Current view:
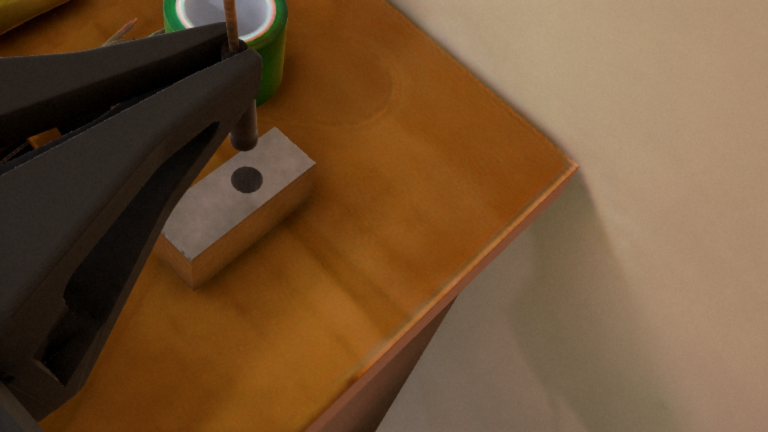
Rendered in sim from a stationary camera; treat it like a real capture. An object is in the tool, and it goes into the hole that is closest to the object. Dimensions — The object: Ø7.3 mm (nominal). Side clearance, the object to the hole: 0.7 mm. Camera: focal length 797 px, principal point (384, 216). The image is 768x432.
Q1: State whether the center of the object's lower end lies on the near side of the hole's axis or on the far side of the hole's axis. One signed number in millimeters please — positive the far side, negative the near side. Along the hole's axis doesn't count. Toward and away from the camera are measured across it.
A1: 0.2

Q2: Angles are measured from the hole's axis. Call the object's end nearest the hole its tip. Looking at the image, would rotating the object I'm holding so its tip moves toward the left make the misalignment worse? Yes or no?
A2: No

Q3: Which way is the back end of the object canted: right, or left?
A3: It's canted left.

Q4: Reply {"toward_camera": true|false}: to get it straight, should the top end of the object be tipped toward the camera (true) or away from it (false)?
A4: {"toward_camera": false}

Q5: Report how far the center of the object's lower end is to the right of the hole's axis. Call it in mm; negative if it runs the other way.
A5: -1.1

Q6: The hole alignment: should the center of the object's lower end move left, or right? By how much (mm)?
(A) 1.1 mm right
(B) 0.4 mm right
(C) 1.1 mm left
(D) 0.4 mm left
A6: A
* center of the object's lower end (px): (244, 139)
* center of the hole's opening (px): (246, 179)
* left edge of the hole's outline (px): (230, 178)
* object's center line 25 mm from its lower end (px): (239, 95)
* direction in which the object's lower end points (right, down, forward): [-0.12, 0.31, 0.94]
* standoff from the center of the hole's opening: 19.1 mm
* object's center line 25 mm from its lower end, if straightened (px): (246, 77)
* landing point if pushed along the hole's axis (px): (242, 178)
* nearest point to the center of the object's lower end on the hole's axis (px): (248, 140)
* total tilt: 12°
